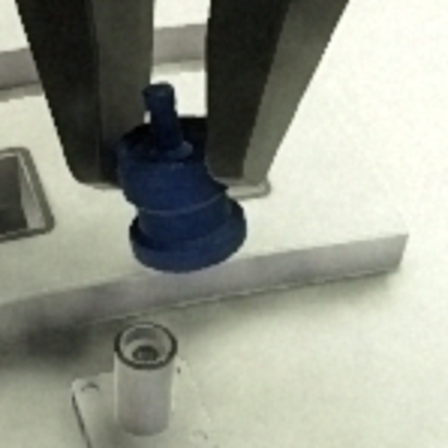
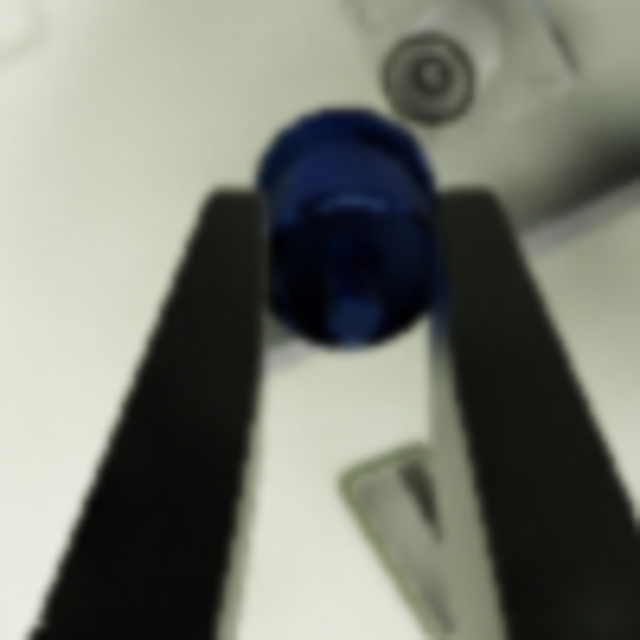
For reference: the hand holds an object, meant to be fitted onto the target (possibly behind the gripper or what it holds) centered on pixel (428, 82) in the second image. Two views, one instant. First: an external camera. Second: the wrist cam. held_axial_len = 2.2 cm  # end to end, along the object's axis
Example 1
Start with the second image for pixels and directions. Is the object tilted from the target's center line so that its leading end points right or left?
left

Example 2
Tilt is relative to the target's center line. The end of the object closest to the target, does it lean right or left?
It leans left.

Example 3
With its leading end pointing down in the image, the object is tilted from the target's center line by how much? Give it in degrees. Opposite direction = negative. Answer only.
-7

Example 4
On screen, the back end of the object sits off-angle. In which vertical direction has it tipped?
Down

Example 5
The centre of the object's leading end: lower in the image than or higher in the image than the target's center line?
lower

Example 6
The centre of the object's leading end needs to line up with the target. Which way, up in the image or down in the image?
up

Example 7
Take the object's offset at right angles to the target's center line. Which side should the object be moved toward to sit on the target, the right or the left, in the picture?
right
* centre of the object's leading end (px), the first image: (190, 241)
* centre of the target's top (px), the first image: (145, 343)
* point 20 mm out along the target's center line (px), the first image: (150, 235)
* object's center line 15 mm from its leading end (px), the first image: (168, 138)
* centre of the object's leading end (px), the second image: (344, 187)
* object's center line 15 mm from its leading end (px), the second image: (350, 276)
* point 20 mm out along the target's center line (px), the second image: (380, 144)
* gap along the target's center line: 15.1 mm
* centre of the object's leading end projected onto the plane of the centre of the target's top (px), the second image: (383, 137)
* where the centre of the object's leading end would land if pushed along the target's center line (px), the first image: (183, 321)

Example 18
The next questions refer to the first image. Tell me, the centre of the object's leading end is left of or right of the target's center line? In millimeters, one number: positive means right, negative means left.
4.8

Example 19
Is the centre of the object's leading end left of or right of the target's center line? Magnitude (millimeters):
4.8 mm right
